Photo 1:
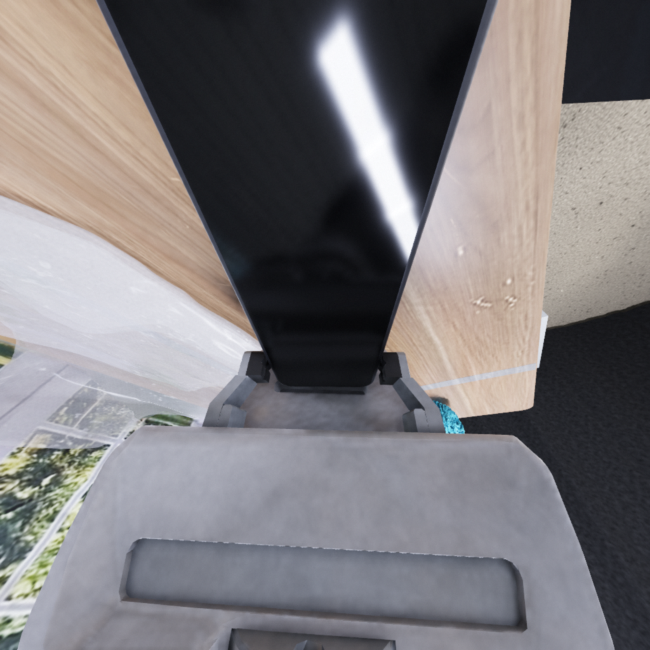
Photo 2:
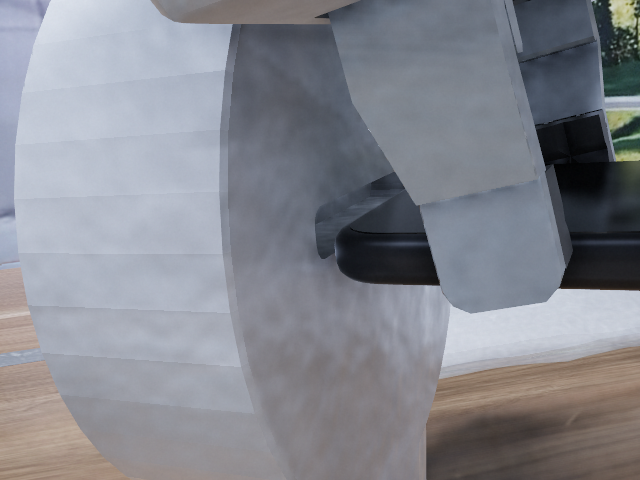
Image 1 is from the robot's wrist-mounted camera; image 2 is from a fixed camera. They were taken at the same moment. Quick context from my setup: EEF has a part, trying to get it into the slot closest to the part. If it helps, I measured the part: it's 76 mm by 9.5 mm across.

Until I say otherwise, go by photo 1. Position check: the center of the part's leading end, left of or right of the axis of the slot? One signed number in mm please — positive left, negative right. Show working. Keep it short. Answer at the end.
Leading end at (325, 382), slot at (319, 387)
Gap along the axis ≈ 2.0 mm
Pushed straight in, it lands at (325, 383)
Its miss has a component of 6.2 px right
Scale that way ≈ 1.21 px/mm
Offset = 6.2 / 1.21 = 5.1 mm
Final answer: -5.1
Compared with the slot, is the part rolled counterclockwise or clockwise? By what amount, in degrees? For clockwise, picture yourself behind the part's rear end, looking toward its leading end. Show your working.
Across its leading end, its midline runs from (288, 382) to (363, 383)
Matched to the slot, that would run from (288, 381) to (363, 384)
So it's rolled about 2° counterclockwise
Final answer: 2° counterclockwise
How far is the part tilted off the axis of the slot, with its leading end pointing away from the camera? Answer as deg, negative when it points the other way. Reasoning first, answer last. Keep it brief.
Leading end at (325, 382)
50 mm back along its center line: (322, 346)
If it were straight, that would be at (321, 346)
The difference has a component of 0.2 px closer to the camera
At about 1.28 px/mm, that's 0.2 / 1.28 = 0.2 mm
Its rear end leans asin(0.2 / 50) = 0° that way
Final answer: 0
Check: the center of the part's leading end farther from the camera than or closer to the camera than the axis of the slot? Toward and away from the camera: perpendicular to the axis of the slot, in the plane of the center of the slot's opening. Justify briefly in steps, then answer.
Photo 1: leading end at (325, 382), slot at (319, 387)
Photo 2: leading end at (384, 216), slot at (382, 200)
Let g be the gap along the axis, d the offset away from photo 1's camera, and s the offset to the right in photo 1
s ≈ 5.1 mm
In photo 1 it looks 2.5 mm out along the axis: 0.42 g + 0.91 d - 0.03 s = 2.5
In photo 2 it looks 0.5 mm out along the axis: 0.94 g + 0.12 d - 0.31 s = 0.5
Solving: g = 2.0 mm, d = 2.0 mm
Final answer: farther
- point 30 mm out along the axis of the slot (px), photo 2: (513, 196)
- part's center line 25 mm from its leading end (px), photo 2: (495, 215)
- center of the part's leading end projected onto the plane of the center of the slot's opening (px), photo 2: (376, 216)
